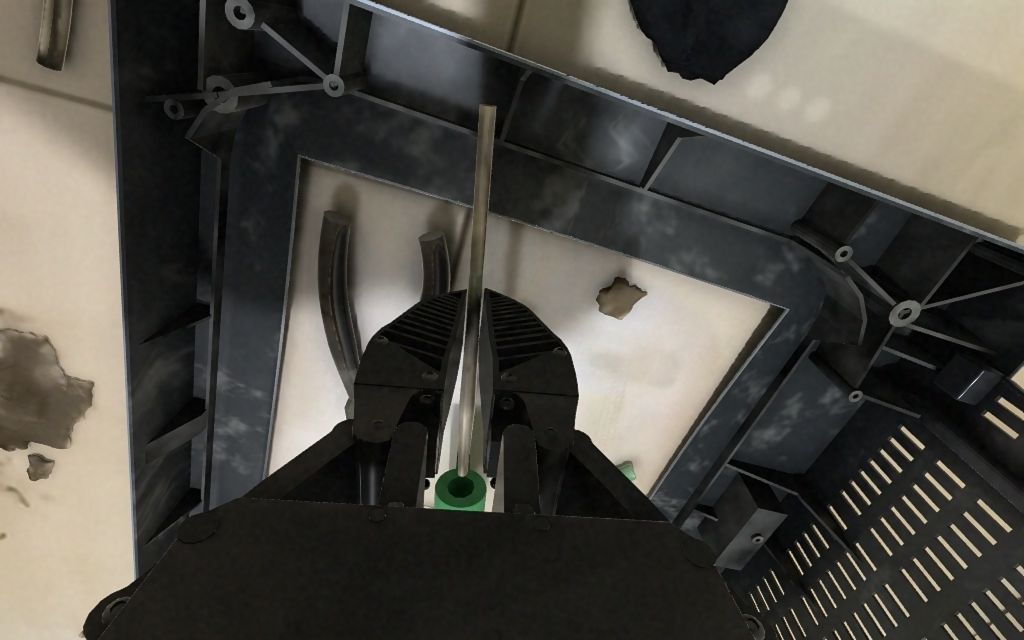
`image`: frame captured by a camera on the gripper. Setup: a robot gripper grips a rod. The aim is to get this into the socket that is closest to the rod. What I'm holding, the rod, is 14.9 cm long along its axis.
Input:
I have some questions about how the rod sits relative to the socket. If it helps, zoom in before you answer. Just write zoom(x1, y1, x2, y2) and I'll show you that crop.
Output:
zoom(380, 410, 500, 530)
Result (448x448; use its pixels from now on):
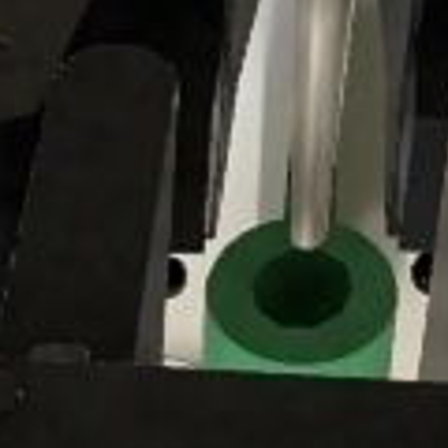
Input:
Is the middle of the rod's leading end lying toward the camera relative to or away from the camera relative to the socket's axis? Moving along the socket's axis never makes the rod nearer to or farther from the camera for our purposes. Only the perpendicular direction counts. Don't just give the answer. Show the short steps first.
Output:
Leading end at (308, 235), socket at (302, 287)
Gap along the axis ≈ 0.5 mm
Pushed straight in, it lands at (307, 239)
Its miss has a component of 48.9 px away from the camera
Scale that way ≈ 6.66 px/mm
Offset = 48.9 / 6.66 = 7.3 mm
=> away
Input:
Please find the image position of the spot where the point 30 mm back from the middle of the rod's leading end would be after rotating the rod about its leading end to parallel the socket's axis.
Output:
(323, 36)
